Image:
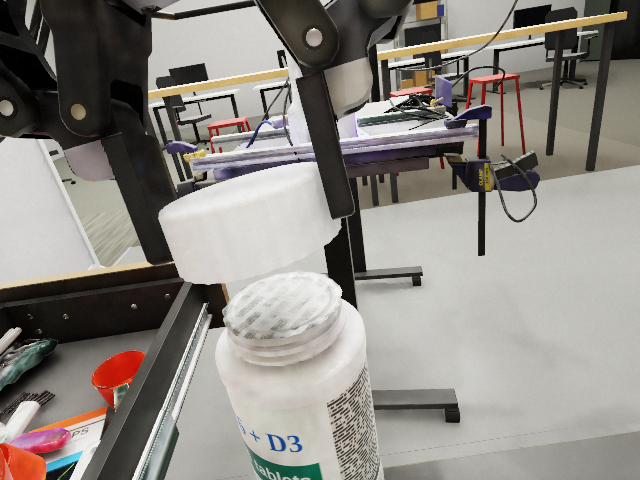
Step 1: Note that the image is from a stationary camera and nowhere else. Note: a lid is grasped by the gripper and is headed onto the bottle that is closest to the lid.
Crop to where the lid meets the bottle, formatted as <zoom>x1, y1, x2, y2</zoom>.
<zoom>150, 150, 420, 420</zoom>
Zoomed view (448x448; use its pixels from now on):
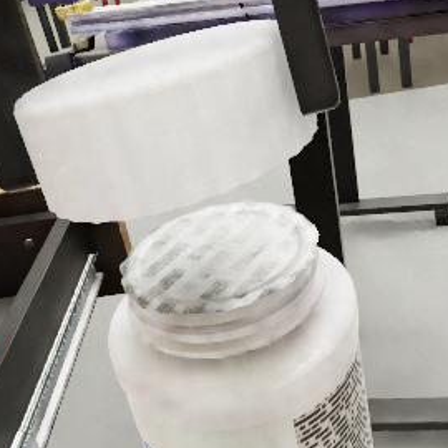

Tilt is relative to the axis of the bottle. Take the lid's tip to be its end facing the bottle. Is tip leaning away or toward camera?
toward

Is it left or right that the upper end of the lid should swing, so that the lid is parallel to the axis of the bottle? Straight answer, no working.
right

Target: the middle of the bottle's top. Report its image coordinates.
(218, 247)

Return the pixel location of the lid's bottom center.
(185, 157)

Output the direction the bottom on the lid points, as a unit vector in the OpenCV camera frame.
[0.25, 0.92, 0.31]

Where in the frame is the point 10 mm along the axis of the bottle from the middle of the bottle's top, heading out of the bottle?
(208, 205)

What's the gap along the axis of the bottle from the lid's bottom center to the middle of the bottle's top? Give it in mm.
22 mm

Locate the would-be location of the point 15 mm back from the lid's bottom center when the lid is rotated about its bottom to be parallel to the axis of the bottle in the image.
(167, 82)

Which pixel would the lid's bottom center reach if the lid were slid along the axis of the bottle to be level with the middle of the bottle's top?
(208, 253)

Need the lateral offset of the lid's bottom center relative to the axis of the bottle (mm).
3 mm
